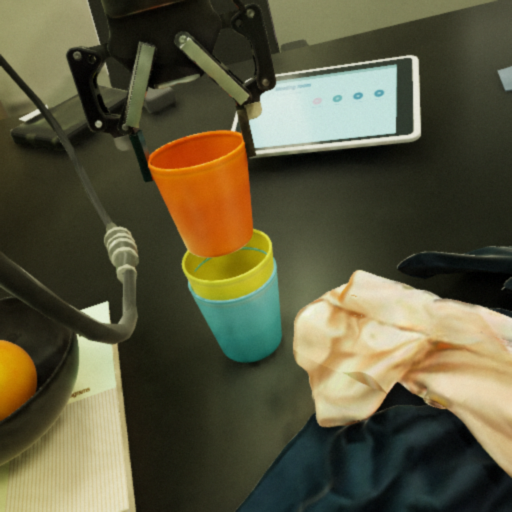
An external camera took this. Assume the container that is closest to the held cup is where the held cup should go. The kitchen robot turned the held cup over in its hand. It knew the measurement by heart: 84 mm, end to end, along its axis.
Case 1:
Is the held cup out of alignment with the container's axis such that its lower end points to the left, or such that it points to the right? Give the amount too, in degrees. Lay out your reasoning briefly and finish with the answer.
Lower end at (221, 242)
50 mm back along its center line: (206, 188)
If it were straight, that would be at (205, 191)
The difference has a component of 1.5 px to the right
At about 1.26 px/mm, that's 1.5 / 1.26 = 1.2 mm
Its top leans asin(1.2 / 50) = 1° that way, so its lower end points to the left
Answer: 1° left

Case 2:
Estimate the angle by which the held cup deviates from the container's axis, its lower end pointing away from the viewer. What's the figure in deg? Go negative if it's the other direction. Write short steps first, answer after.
Lower end at (221, 242)
50 mm back along its center line: (206, 188)
If it were straight, that would be at (205, 191)
The difference has a component of 2.3 px away from the viewer
At about 0.57 px/mm, that's 2.3 / 0.57 = 4.0 mm
Its top leans asin(4.0 / 50) = 5° that way, so its lower end points toward the viewer
Answer: -5
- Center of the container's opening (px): (226, 253)
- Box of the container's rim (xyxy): [184, 228, 269, 280]
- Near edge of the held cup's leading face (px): (225, 257)
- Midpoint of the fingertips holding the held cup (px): (203, 176)
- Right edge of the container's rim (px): (268, 240)
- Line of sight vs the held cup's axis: 63°
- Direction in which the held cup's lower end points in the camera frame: [0.20, 0.85, 0.48]
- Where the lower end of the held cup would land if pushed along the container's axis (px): (223, 251)
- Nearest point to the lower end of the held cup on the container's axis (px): (223, 244)
